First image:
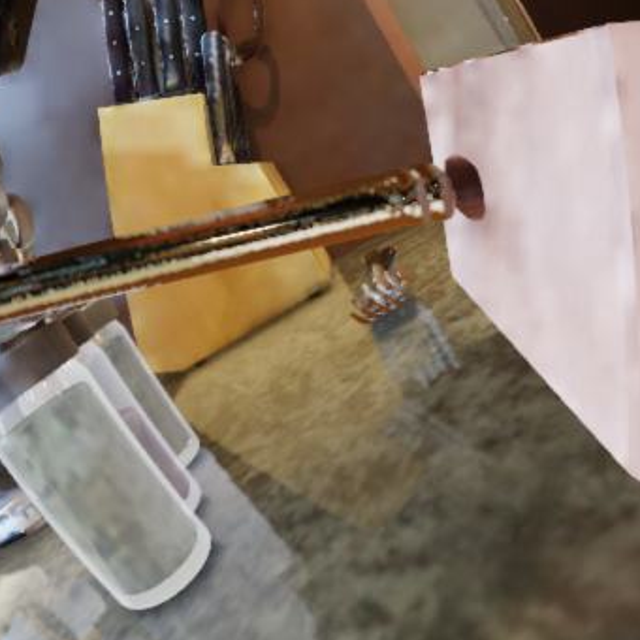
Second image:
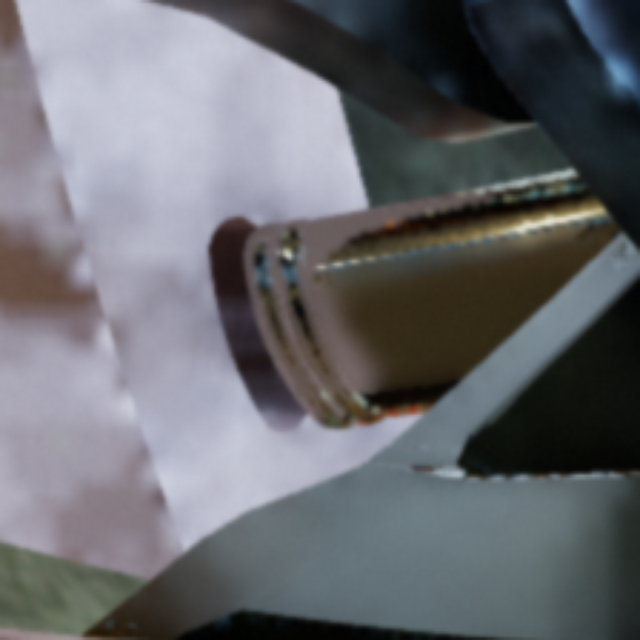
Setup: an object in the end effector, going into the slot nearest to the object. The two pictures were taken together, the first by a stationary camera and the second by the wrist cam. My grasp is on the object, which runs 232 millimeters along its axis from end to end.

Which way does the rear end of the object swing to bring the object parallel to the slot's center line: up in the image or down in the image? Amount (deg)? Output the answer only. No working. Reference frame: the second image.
Down, 7°

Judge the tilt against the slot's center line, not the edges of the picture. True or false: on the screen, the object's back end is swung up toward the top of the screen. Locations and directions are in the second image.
True

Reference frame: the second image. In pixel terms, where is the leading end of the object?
[285, 330]

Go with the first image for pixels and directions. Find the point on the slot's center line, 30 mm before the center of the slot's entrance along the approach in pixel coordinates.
[265, 227]

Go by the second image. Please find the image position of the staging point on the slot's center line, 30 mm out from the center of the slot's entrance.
[518, 328]

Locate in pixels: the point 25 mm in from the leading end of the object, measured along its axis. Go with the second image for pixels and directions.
[489, 295]

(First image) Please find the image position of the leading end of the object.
[439, 188]

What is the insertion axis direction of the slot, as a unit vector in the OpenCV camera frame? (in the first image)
[0.96, -0.20, 0.17]

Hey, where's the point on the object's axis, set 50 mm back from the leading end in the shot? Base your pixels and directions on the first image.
[107, 267]

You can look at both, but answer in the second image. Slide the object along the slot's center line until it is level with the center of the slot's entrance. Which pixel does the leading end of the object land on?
[259, 329]

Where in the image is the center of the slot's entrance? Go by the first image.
[462, 186]

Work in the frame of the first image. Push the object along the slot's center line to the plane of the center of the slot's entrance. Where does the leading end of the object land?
[461, 184]

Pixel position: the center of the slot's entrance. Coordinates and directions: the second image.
[261, 326]

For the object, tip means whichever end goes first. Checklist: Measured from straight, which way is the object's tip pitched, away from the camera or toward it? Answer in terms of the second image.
The tip is pitched 3° away from the camera.

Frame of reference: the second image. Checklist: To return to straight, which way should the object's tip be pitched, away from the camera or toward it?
The tip should be pitched 3° toward the camera.

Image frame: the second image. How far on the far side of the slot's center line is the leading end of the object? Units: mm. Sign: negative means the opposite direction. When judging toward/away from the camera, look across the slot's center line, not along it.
-0.3

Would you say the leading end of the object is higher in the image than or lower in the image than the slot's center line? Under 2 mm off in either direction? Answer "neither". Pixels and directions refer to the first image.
neither

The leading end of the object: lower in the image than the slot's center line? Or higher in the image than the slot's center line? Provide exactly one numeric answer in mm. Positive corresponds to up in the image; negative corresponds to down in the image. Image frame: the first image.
0.4
